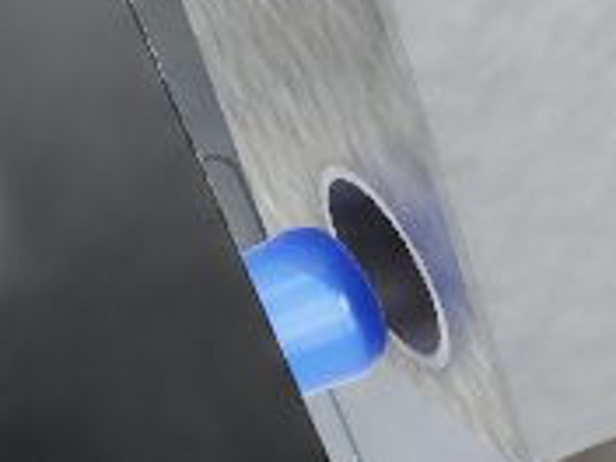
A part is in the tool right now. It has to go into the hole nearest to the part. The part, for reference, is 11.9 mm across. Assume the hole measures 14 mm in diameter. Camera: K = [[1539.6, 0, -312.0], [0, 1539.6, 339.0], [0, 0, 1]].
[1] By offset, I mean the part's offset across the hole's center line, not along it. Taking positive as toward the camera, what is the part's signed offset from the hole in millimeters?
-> -3 mm
